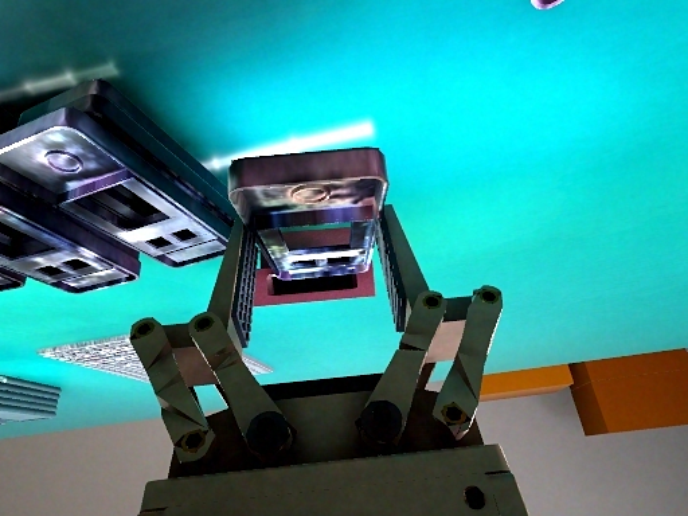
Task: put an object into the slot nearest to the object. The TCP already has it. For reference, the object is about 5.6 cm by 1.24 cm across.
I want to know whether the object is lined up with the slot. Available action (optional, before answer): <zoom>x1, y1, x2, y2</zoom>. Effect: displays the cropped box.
<zoom>210, 50, 460, 300</zoom>
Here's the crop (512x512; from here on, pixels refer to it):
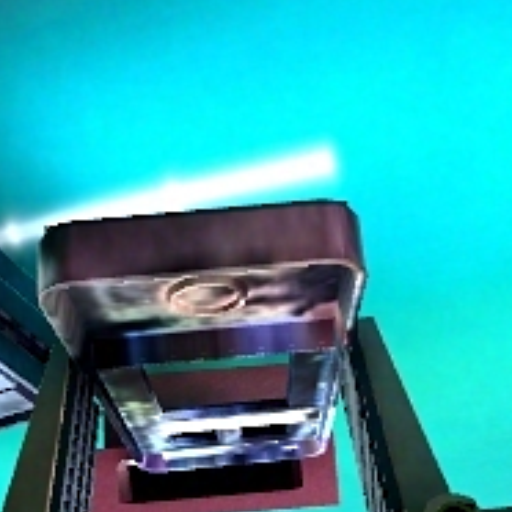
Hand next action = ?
Swing the object's tail end 3 degrees to the right and 12 degrees toward the bottom of the picture, pivoting on its leading end. Move the object 7 mm to the left and 9 mm toward the bottom of the picture. Then guide it straight in.
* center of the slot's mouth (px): x=210, y=475
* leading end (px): x=232, y=446
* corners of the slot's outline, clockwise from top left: x=116, y=461, x=299, y=446, x=303, y=489, x=119, y=504
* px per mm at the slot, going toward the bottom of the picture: 3.2
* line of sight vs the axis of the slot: 1 degree
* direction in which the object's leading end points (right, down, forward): [-0.01, 0.28, 0.96]
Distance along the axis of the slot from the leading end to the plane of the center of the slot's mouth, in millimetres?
Unclear when looking along the axis: roughly 0 to 22 mm. A side view would help.
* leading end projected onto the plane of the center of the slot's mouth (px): x=232, y=446
